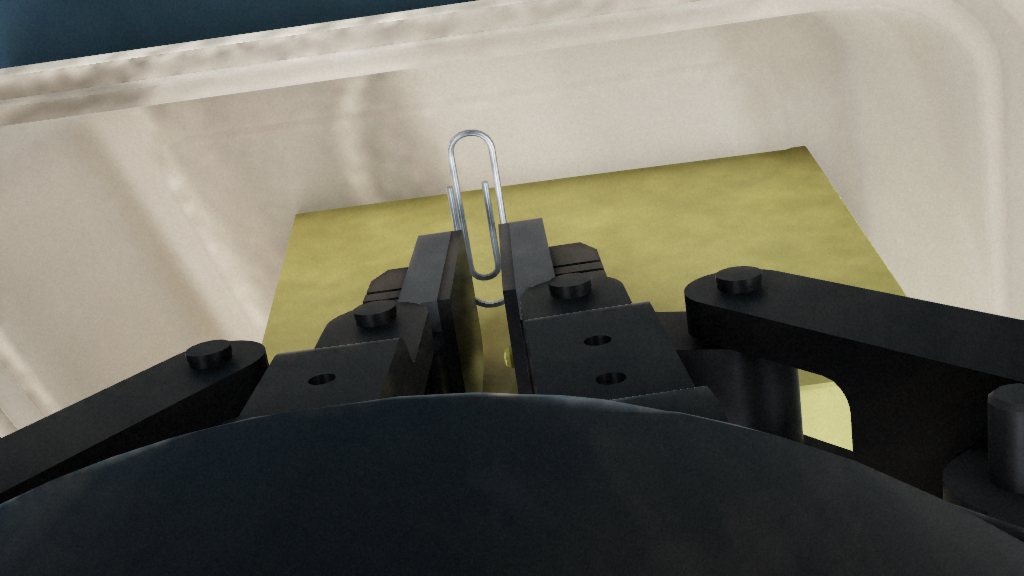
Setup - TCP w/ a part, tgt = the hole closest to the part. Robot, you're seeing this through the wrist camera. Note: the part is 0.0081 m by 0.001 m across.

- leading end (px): x=494, y=307
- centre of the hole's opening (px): x=546, y=351
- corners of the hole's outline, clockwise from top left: x=503, y=346, x=586, y=335, x=590, y=357, x=504, y=368
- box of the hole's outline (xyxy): [503, 335, 590, 368]
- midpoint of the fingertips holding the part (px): x=490, y=303
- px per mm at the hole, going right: 6.3
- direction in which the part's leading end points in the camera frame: [0.13, 0.85, 0.52]
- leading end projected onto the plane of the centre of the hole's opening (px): x=500, y=350
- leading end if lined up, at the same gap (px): x=540, y=308

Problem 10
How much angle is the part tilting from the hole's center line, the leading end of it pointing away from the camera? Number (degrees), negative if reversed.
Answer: 1

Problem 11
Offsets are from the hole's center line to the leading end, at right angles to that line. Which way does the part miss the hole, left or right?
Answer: left

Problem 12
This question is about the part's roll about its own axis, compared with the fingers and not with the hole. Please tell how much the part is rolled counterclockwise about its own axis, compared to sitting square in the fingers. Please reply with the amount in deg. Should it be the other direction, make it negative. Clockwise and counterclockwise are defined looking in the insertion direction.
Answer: 0

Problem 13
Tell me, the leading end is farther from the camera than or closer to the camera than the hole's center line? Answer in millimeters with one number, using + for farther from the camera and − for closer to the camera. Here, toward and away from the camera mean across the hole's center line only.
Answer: 2.3
